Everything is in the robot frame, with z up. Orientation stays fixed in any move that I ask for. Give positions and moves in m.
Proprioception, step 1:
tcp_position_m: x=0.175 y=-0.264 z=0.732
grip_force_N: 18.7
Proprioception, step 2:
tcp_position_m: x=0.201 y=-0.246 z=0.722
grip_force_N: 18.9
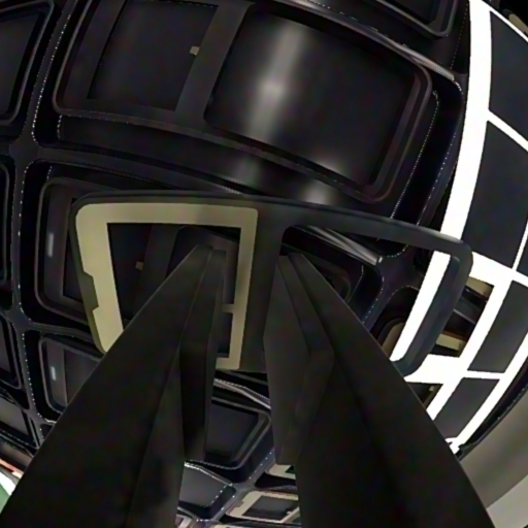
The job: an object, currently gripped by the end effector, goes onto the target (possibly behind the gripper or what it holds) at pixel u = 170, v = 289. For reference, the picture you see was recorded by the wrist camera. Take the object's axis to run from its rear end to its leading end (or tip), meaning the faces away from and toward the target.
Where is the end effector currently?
x=0.201 y=-0.246 z=0.722
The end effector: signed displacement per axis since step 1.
x=0.026 y=0.018 z=-0.010
